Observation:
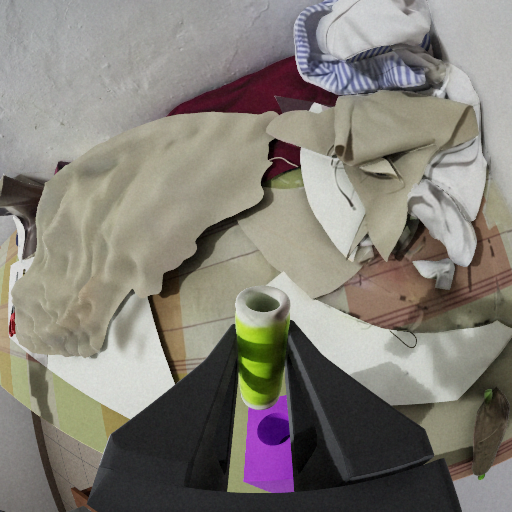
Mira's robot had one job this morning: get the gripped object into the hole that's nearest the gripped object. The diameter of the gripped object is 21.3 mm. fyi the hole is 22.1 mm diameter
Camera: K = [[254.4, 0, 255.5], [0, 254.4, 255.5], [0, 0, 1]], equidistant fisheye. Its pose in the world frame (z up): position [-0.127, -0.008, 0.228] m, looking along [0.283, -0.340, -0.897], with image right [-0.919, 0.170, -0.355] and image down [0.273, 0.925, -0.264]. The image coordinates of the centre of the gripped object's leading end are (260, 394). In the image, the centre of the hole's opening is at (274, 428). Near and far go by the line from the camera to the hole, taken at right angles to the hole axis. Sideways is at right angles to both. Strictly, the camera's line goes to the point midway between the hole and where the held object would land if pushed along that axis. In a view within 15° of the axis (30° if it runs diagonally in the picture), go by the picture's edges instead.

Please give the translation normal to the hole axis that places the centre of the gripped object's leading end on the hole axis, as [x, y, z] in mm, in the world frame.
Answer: [-0.7, 7.8, 7.3]

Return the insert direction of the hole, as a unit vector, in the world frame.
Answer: [0.00, 0.68, -0.73]

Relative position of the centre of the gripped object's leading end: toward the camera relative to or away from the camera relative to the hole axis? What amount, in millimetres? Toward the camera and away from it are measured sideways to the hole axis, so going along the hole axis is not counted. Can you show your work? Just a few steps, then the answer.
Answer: Leading end at (260, 394), hole at (274, 428)
Gap along the axis ≈ 24.6 mm
Pushed straight in, it lands at (275, 413)
Its miss has a component of 12.0 px away from the camera
Scale that way ≈ 1.39 px/mm
Offset = 12.0 / 1.39 = 8.6 mm
Final answer: Away, 8.6 mm

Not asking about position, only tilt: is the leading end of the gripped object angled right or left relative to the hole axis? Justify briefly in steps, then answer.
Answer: Leading end at (260, 394)
50 mm back along its center line: (262, 329)
If it were straight, that would be at (216, 335)
The difference has a component of 39.4 px right
At about 2.42 px/mm, that's 39.4 / 2.42 = 16.3 mm
Its tail end leans asin(16.3 / 50) = 19° that way, so its leading end points left
Final answer: Left

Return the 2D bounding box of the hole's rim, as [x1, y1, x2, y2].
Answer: [257, 412, 293, 445]

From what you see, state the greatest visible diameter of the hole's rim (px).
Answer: 38 px

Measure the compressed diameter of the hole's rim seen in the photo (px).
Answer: 31 px

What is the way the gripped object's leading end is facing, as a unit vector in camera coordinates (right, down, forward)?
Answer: [-0.01, 0.89, 0.45]

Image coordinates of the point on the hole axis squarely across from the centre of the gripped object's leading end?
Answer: (259, 411)

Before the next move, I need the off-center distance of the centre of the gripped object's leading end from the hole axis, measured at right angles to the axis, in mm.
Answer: 10.7 mm
